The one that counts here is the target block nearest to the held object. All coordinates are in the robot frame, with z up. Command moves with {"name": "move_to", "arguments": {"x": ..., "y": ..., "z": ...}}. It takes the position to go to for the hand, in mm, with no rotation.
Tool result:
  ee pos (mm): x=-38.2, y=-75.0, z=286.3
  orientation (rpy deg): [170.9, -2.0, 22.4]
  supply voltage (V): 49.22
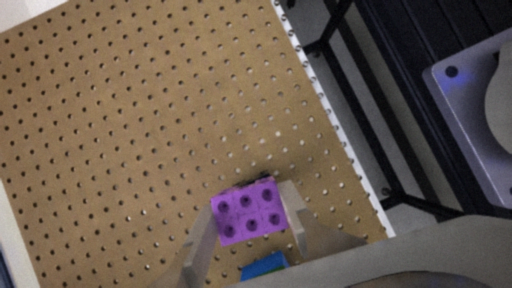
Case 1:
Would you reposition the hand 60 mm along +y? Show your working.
Now at x=-38.2, y=-75.0, z=286.3
Move by x=0.0, y=60.0, z=0.0
x: -38.2 + 0.0 = -38.2
y: -75.0 + 60.0 = -15.0
z: 286.3 + 0.0 = 286.3
Answer: {"name": "move_to", "arguments": {"x": -38.2, "y": -15.0, "z": 286.3}}
